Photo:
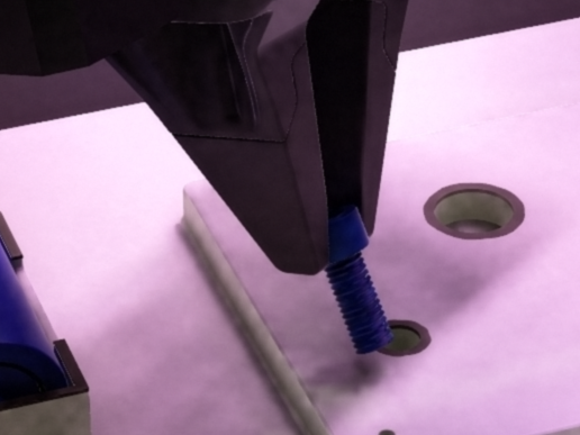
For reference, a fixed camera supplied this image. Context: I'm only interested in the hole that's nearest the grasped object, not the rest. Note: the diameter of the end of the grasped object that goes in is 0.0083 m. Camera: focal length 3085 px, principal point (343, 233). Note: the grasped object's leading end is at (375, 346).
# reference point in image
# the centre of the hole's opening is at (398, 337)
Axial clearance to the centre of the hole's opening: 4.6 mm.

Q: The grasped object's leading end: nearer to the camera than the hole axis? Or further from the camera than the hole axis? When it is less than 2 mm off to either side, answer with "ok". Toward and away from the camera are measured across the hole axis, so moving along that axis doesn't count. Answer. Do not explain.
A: nearer

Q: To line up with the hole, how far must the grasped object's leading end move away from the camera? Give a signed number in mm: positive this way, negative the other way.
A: +9.1

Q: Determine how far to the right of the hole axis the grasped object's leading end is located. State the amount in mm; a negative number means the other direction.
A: -4.8

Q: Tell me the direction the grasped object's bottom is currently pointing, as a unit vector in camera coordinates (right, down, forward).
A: [0.35, 0.91, 0.21]

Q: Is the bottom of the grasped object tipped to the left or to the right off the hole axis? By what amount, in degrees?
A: 21° right

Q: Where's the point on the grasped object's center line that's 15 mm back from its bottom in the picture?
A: (348, 277)

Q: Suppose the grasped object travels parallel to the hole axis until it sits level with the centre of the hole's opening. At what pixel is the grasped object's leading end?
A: (375, 364)

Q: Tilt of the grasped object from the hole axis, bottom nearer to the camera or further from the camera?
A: nearer

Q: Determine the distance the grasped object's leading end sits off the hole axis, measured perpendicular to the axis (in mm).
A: 10.3
